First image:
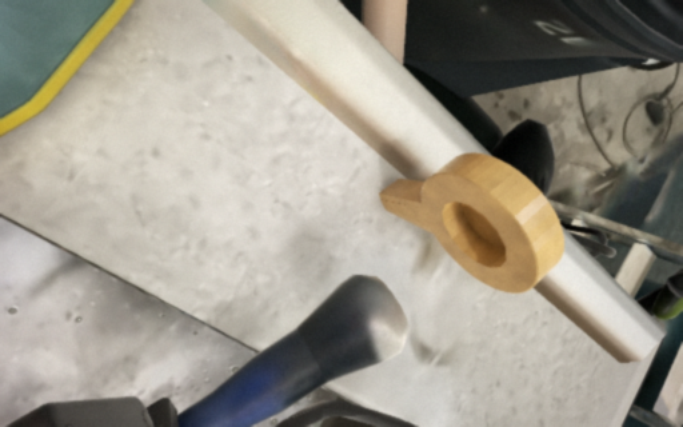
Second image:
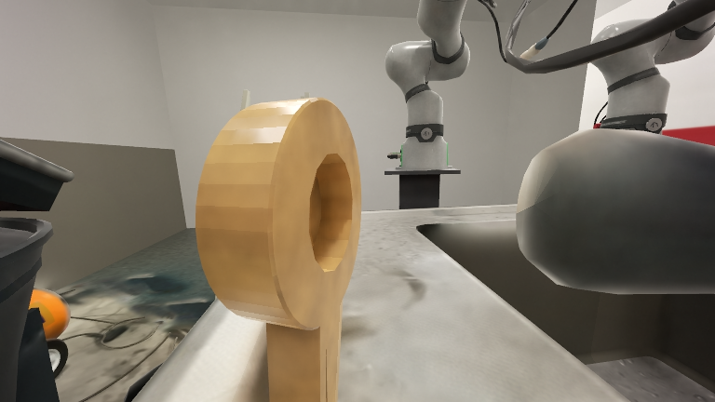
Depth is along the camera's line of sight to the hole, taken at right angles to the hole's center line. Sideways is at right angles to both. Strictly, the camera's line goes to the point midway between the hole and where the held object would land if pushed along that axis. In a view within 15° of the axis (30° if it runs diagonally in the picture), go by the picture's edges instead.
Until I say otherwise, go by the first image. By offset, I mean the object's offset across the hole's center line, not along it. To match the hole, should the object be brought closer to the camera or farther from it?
Farther
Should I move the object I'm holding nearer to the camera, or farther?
I should move it farther.
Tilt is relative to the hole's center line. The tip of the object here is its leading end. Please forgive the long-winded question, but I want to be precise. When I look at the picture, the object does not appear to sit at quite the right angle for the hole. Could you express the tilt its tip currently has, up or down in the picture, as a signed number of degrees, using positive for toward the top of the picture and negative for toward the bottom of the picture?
-7°
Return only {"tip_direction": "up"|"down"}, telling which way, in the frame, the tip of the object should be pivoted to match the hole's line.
{"tip_direction": "up"}
